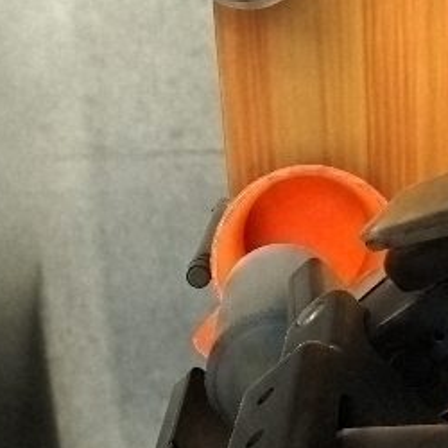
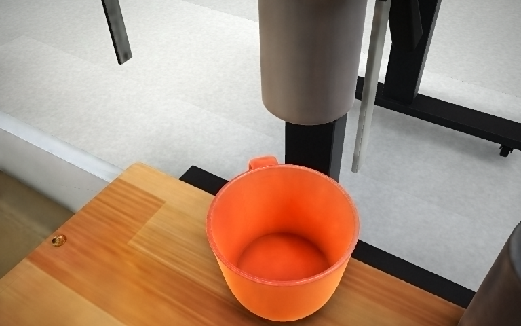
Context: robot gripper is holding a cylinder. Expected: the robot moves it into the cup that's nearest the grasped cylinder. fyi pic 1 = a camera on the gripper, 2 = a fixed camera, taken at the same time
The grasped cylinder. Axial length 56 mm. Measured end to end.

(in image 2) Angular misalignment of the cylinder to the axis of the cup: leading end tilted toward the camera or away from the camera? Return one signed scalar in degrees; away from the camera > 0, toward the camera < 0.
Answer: -0.7

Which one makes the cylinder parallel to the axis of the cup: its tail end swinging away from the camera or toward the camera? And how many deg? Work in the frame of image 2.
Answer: Toward, 0.7 degrees

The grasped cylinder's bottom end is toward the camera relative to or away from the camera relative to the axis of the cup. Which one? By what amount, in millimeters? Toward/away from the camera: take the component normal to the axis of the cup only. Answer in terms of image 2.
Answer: Away, 5.3 mm
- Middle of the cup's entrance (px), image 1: (310, 265)
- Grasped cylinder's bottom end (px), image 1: (282, 301)
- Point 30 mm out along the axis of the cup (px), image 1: (314, 292)
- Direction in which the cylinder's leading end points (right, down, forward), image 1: [-0.06, -0.34, 0.94]
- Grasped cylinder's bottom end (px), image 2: (307, 97)
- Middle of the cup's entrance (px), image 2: (282, 217)
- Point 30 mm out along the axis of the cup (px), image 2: (282, 160)
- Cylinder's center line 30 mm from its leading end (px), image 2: (312, 1)
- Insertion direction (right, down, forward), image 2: [0.03, 0.71, 0.70]
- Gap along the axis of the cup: 52.2 mm
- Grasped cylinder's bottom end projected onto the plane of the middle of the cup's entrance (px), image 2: (302, 207)
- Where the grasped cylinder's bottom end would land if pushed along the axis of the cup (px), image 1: (281, 252)

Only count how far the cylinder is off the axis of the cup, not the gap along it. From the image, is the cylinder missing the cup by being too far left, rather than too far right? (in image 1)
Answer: Yes
